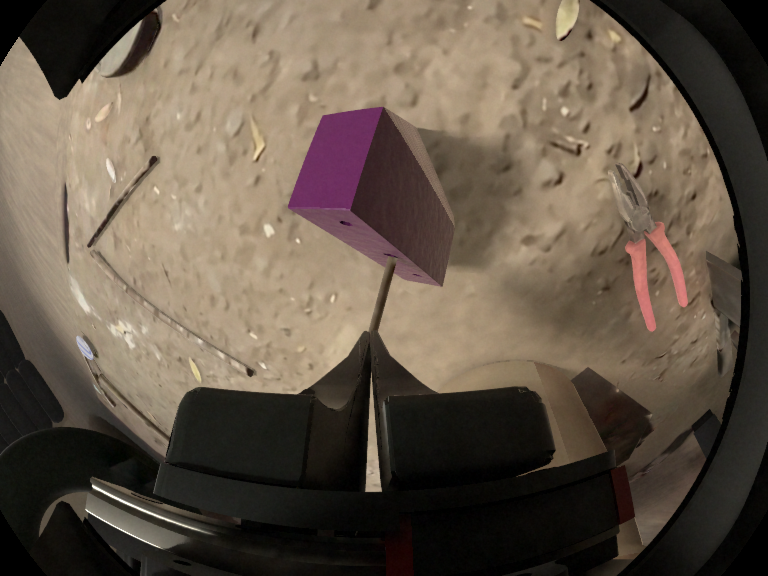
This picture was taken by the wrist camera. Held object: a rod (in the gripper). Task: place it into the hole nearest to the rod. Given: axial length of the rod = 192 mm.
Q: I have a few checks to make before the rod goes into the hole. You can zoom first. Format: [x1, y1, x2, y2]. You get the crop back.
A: [350, 220, 450, 320]
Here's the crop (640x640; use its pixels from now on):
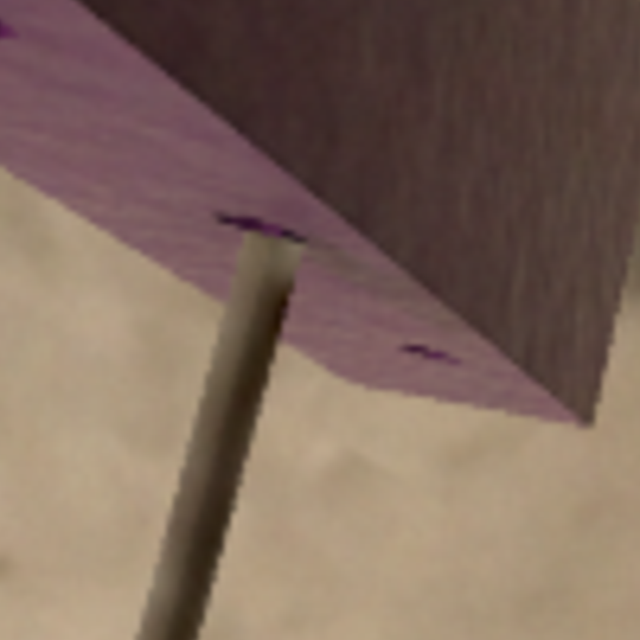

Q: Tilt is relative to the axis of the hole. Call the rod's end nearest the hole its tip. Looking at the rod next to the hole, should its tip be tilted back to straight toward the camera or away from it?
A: Its tip should be tilted back away from the camera.

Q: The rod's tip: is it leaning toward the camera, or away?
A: toward

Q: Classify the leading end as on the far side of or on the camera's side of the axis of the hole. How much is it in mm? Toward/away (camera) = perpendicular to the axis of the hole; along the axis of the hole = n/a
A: Hard to tell from this view: probably between 8 mm to the camera's side and 3 mm to the far side. A closer look or another angle would help.
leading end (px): (276, 238)
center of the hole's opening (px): (253, 226)
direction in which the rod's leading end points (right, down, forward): [0.26, -0.96, -0.05]
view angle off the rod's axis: 87°
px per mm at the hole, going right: 12.7
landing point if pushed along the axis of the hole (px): (279, 226)
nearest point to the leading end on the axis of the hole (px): (250, 237)
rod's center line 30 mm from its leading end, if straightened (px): (183, 614)
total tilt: 9°
